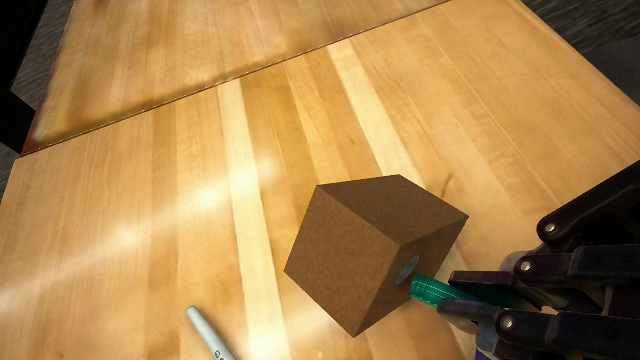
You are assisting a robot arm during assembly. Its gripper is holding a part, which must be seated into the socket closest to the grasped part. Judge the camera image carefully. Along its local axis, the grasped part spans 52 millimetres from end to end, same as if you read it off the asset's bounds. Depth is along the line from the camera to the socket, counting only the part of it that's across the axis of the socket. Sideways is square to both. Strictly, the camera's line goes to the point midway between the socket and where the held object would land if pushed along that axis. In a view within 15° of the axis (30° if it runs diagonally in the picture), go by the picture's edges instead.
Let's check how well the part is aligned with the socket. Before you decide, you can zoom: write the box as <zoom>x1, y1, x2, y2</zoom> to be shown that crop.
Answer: <zoom>370, 240, 470, 340</zoom>
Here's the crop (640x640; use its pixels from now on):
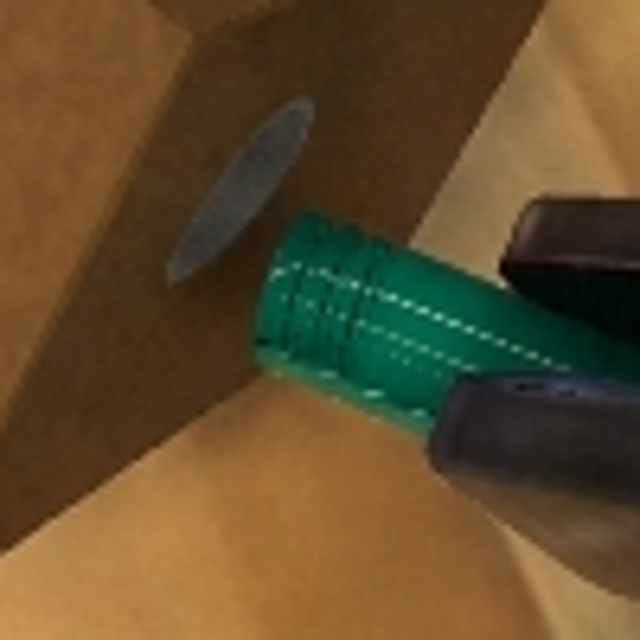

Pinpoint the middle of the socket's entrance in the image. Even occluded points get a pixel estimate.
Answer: [240, 193]

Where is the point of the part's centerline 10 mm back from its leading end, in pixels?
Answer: [397, 332]

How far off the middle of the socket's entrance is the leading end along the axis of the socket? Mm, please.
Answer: 5 mm

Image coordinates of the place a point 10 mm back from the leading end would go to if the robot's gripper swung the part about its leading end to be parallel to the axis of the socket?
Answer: [380, 363]

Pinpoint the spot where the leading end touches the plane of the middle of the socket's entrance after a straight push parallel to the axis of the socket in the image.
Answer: [232, 248]

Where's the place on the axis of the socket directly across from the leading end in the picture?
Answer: [288, 228]

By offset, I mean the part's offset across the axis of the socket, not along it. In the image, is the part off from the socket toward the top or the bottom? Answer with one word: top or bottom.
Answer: bottom

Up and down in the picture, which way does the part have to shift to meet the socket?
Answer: Up

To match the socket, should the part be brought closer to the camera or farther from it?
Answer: Closer

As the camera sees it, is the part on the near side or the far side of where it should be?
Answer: the far side

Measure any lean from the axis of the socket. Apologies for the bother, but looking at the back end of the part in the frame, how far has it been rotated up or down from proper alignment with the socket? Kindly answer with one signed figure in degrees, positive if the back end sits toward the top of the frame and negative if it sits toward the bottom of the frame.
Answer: +16°

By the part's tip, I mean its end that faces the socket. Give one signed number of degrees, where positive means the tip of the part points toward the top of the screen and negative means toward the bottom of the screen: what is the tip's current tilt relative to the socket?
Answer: -16

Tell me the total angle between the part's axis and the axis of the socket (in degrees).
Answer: 16°
